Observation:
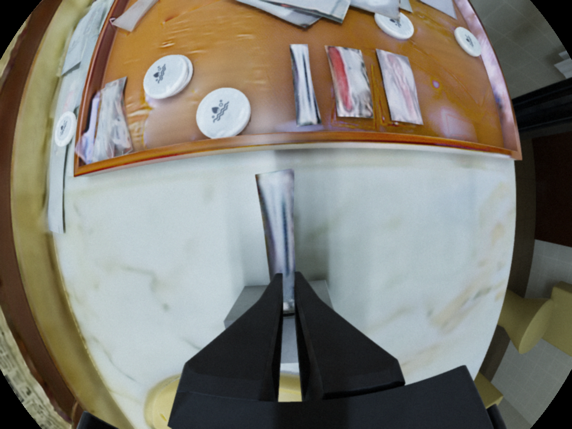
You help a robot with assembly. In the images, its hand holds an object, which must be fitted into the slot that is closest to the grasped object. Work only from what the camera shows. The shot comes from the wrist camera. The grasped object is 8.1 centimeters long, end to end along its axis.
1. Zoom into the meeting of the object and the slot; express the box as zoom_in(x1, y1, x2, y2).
zoom_in(180, 180, 350, 350)
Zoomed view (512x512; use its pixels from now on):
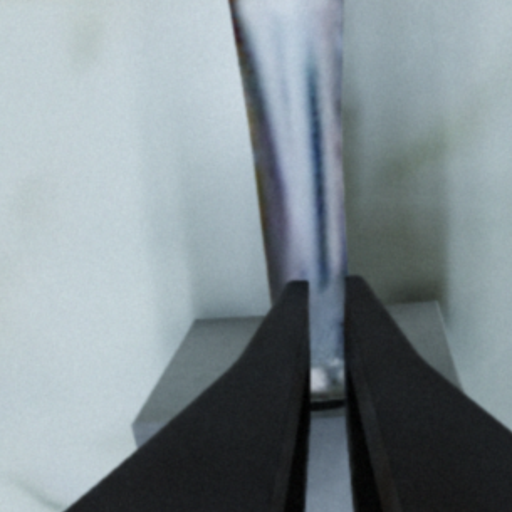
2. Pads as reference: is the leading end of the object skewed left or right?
right
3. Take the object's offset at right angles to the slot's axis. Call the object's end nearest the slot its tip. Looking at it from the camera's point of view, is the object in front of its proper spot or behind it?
front
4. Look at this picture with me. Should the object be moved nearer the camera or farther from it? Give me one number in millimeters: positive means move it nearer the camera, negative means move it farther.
-4.7 mm
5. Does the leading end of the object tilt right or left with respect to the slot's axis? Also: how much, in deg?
left, 2 degrees
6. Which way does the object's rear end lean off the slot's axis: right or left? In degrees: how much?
right, 2 degrees
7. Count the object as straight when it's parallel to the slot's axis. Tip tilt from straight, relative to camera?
15° away from the camera.
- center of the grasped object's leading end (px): [320, 402]
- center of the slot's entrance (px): [322, 403]
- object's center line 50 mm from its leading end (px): [300, 169]
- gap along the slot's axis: 3.0 mm
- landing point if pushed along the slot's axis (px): [322, 415]
